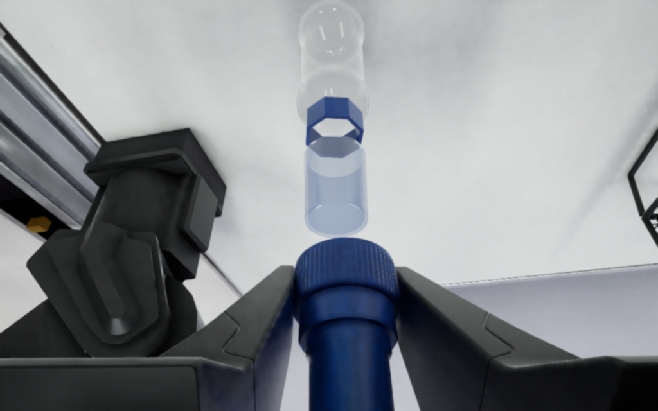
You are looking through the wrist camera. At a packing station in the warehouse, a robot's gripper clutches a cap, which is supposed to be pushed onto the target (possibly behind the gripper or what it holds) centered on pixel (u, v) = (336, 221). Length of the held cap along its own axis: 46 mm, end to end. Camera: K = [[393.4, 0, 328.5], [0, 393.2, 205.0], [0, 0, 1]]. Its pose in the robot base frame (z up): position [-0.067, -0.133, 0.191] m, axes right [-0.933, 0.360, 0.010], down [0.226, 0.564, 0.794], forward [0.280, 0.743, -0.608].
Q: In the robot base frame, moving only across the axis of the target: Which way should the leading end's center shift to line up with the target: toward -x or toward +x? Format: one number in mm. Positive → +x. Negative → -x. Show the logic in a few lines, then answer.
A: Move to the right ≈ -1.9 mm, along [-0.95, 0.32, 0.00]
Move away from the viewer ≈ 4.1 mm, along [0.32, 0.95, 0.00]
x: -1.9 × -0.95 + 4.1 × 0.32 = 3.1 mm
=> 3.1
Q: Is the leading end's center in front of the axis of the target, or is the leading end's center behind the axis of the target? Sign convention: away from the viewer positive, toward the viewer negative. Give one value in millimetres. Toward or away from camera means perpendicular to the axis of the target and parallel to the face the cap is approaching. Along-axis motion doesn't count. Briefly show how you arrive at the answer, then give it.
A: Leading end at [344, 270], target at [336, 221]
Gap along the axis ≈ 19.7 mm
Pushed straight on, it lands at [342, 214]
Its miss has a component of 7.5 px toward the viewer
Scale that way ≈ 1.85 px/mm
Offset = 7.5 / 1.85 = 4.1 mm
=> -4.1
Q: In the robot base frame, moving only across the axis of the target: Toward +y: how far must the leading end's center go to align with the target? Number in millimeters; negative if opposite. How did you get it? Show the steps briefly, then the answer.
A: Move to the right ≈ -1.9 mm, along [-0.95, 0.32, 0.00]
Move away from the viewer ≈ 4.1 mm, along [0.32, 0.95, 0.00]
y: -1.9 × 0.32 + 4.1 × 0.95 = 3.3 mm
=> 3.3
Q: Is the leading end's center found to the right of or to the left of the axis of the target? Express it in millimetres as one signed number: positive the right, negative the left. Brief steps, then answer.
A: Leading end at [344, 270], target at [336, 221]
Gap along the axis ≈ 19.7 mm
Pushed straight on, it lands at [342, 214]
Its miss has a component of 6.0 px to the right
Scale that way ≈ 3.18 px/mm
Offset = 6.0 / 3.18 = 1.9 mm
=> 1.9
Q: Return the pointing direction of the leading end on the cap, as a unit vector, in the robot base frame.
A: [0.07, 0.17, -0.98]
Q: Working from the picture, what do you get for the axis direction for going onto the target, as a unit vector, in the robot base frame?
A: [0.00, 0.00, -1.00]
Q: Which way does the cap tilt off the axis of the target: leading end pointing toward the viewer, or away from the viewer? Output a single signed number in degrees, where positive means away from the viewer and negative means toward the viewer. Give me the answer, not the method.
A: 11
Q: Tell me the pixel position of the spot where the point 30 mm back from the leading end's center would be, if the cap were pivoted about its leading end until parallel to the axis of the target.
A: [348, 385]
